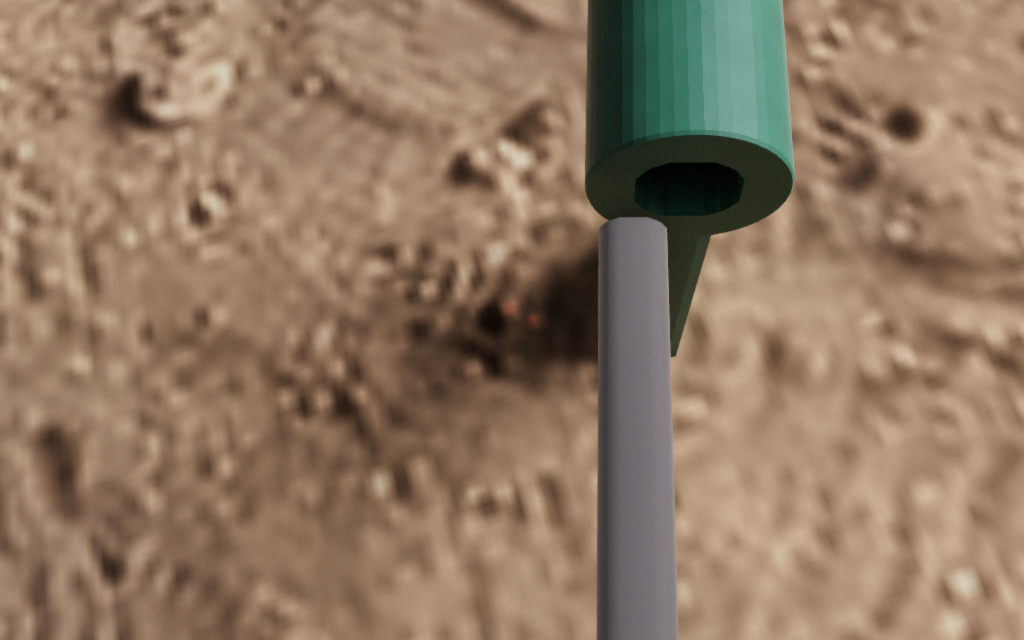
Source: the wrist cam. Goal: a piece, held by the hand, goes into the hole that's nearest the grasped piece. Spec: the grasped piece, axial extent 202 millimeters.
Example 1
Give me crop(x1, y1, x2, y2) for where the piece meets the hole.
crop(400, 130, 830, 560)
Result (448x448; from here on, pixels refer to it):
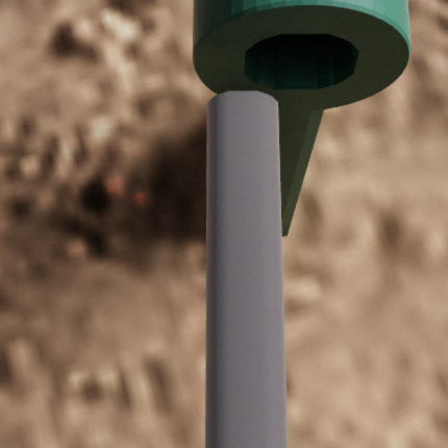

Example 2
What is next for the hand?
Swing the piece's back end 4° farther from the camera, pivoting on its leading end. Shift the piece 7.8 mm right. Then slide it straight in.

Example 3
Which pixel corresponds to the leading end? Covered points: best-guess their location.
x=242, y=109

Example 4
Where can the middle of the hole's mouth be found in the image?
x=300, y=62

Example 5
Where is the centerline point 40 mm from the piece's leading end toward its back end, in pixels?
x=245, y=402

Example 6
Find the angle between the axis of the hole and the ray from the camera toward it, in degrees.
60°

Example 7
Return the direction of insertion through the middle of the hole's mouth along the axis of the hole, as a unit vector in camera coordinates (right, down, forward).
[0.04, -0.92, 0.39]

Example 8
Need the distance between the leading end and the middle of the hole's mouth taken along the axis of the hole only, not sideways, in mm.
7.7 mm

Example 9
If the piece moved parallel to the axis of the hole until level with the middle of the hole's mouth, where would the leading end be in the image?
x=241, y=59

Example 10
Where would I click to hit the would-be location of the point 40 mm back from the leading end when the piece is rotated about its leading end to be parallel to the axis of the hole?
x=242, y=408
